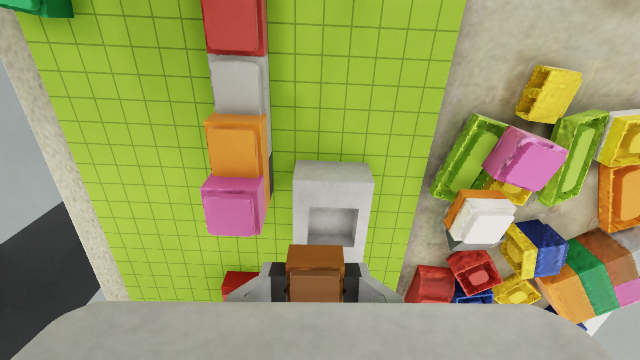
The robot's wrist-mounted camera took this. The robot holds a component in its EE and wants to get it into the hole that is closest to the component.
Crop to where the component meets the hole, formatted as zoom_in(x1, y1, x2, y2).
zoom_in(240, 200, 380, 340)
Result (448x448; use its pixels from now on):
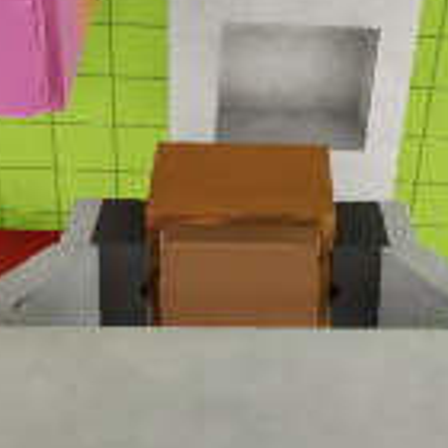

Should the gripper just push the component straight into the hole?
No. Swing the component's rear end 4.6° to the far side, pivoting on its leading end. Move the component 1.1 cm right and 0.6 cm to the near side. Then guide it straight in.

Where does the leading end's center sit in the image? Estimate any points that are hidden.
(241, 210)

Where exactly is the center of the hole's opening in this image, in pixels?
(294, 89)

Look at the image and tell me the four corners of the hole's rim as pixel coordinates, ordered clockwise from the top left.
(217, 21), (380, 27), (364, 152), (214, 146)

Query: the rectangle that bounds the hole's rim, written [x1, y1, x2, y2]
[214, 21, 380, 152]

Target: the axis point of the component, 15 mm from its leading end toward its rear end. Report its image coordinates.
(239, 268)

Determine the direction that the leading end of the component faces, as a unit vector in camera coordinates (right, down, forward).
[0.01, -0.41, 0.91]

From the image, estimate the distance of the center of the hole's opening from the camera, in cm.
20.3 cm

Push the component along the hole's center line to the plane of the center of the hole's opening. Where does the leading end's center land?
(244, 111)
